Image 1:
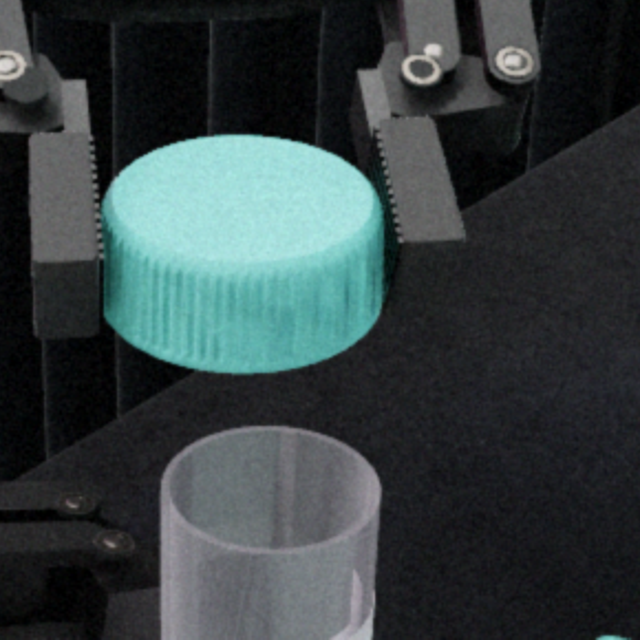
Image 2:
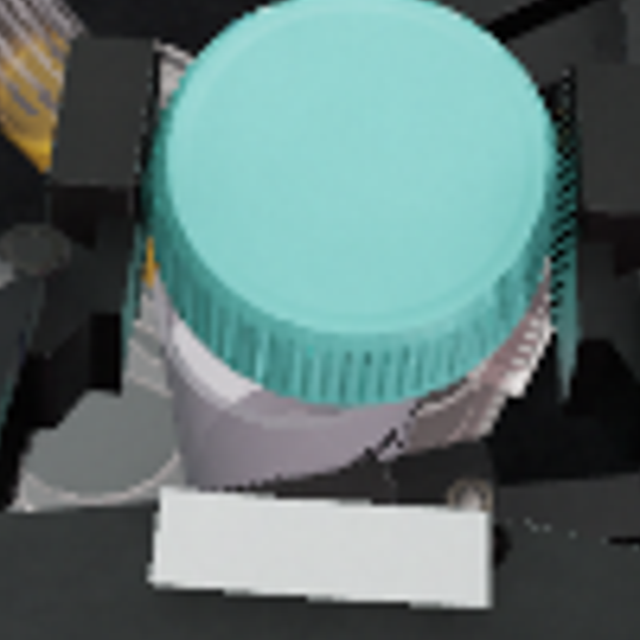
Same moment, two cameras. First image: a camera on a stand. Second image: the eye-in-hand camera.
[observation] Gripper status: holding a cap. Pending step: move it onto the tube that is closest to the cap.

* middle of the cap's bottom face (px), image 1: (241,294)
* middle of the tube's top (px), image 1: (271,485)
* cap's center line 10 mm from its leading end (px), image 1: (242,222)
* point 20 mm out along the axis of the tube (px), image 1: (275,351)
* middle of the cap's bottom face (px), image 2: (350,221)
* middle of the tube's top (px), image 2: (298,291)
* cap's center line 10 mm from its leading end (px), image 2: (355,175)
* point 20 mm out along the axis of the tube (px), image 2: (302,224)
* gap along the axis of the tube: 27 mm
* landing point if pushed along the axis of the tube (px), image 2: (338,313)
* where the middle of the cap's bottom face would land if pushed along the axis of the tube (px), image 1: (237,479)
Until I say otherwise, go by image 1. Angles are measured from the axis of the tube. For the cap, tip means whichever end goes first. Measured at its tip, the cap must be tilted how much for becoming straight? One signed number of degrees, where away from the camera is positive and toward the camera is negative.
-3°
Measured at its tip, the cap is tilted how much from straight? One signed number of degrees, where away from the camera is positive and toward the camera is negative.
+3°
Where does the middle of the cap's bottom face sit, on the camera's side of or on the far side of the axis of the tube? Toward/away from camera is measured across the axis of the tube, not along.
far side
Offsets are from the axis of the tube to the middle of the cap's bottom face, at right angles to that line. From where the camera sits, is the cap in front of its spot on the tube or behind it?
behind
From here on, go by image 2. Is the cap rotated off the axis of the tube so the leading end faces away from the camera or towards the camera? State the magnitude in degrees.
towards, 3 degrees
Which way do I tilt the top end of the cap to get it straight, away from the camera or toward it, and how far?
Toward the camera, 3 degrees
